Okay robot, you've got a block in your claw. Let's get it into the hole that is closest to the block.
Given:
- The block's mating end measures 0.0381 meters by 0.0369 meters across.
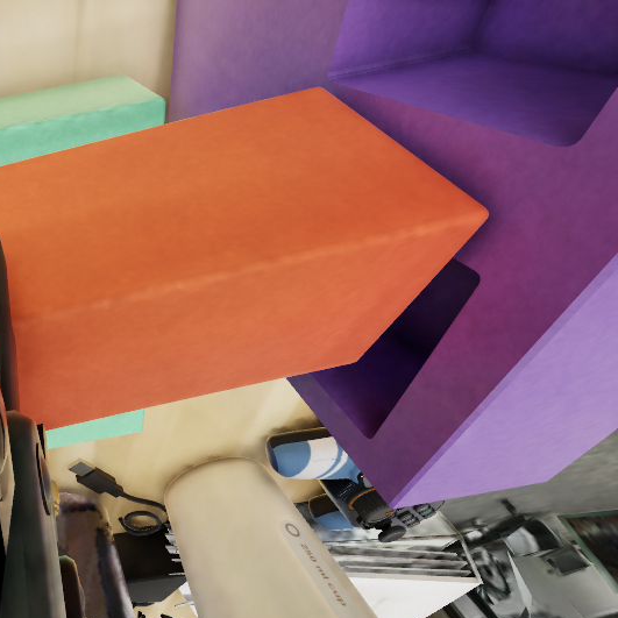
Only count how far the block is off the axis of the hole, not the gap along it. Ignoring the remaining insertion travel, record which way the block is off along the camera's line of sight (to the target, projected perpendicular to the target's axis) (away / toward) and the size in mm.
Toward, 6 mm
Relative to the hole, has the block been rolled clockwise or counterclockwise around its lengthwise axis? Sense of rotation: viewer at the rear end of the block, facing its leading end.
Clockwise
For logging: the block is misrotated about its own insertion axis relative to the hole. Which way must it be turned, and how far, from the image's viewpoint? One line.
counterclockwise 12 degrees
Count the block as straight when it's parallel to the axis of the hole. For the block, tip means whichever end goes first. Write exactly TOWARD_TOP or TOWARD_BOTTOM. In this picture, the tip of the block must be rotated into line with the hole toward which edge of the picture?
TOWARD_BOTTOM
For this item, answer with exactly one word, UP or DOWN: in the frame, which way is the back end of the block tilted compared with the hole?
DOWN
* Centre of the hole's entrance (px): (334, 301)
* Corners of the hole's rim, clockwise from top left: (300, 169), (486, 274), (370, 442), (258, 315)
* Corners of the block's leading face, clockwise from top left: (322, 82), (504, 210), (359, 363), (260, 238)
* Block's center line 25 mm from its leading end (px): (210, 260)
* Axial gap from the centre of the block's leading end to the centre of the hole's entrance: 1 mm
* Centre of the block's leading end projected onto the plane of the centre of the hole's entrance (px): (346, 228)
